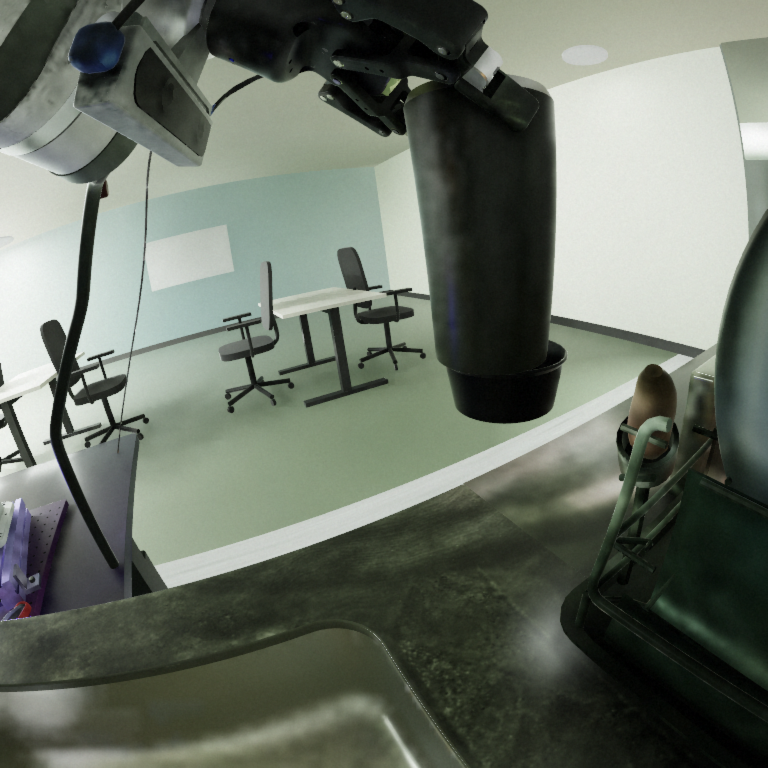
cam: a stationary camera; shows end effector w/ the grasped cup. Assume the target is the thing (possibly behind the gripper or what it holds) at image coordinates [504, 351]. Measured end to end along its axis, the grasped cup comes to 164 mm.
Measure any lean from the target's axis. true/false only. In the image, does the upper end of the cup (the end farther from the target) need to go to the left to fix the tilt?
true
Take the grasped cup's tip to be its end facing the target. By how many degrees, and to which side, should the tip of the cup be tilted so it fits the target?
2° to the right
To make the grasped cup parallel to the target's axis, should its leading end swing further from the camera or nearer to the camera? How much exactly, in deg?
3 degrees nearer
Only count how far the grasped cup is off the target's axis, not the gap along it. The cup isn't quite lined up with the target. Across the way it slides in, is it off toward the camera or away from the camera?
toward
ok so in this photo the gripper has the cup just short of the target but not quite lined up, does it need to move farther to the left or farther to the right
farther to the right
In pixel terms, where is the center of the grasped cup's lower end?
x=491, y=353
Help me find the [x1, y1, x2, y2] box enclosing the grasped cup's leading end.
[435, 335, 547, 375]
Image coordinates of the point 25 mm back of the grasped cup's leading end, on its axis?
x=490, y=314
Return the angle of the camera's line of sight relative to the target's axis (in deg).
73
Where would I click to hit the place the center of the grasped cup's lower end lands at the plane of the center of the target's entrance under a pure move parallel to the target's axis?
x=491, y=358
